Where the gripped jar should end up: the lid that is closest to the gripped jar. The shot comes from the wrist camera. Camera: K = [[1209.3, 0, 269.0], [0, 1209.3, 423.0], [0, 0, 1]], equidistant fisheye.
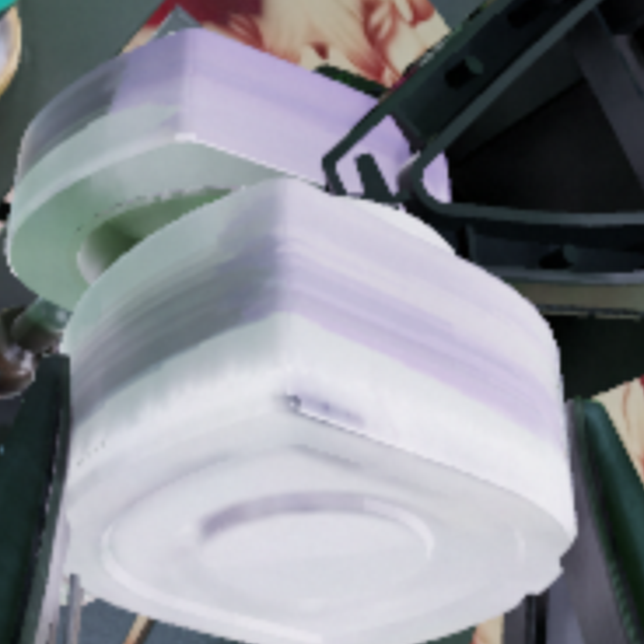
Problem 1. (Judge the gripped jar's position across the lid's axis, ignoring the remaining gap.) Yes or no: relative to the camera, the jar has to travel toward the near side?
No

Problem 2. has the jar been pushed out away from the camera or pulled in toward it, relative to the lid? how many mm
pulled in toward the camera, 8.3 mm

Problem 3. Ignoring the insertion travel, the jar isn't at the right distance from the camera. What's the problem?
It's too close to the camera.

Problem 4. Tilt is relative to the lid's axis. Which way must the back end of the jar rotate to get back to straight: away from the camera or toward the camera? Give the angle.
Away from the camera, 13°

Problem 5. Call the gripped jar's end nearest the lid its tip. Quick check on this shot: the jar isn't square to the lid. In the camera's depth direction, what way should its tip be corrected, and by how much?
Toward the camera, 13°

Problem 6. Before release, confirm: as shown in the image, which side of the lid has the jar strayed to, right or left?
Right

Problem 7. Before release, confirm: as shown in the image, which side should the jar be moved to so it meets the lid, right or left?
Left

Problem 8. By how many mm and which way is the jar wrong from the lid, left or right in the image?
9.5 mm right
